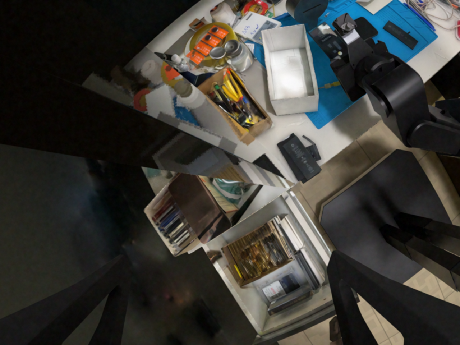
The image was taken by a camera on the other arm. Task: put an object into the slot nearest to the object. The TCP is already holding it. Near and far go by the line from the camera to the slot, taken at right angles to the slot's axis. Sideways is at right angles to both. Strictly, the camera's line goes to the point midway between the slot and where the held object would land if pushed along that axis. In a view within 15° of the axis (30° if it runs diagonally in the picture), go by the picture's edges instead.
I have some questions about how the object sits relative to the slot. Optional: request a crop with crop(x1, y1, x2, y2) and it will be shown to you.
crop(280, 0, 380, 100)
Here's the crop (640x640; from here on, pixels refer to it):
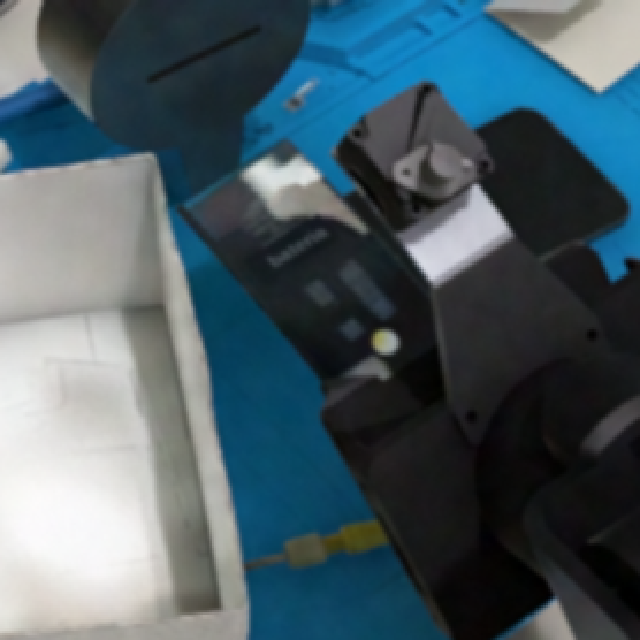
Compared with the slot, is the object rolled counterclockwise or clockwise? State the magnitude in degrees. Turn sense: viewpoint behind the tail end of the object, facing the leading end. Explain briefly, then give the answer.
Across its leading end, its midline runs from (176, 206) to (284, 139)
Matched to the slot, that would run from (174, 201) to (285, 145)
So it's rolled about 8° counterclockwise
Answer: Counterclockwise, 8°
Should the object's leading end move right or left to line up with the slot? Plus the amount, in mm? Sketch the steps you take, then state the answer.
Leading end at (230, 172), slot at (204, 53)
Gap along the axis ≈ 45.9 mm
Pushed straight in, it lands at (152, 90)
Its miss has a component of 62.9 px left
Scale that way ≈ 2.72 px/mm
Offset = 62.9 / 2.72 = 23.1 mm
Answer: Right, 23.1 mm
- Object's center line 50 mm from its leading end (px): (322, 274)
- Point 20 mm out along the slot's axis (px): (239, 88)
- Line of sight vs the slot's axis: 55°
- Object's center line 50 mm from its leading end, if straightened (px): (320, 274)
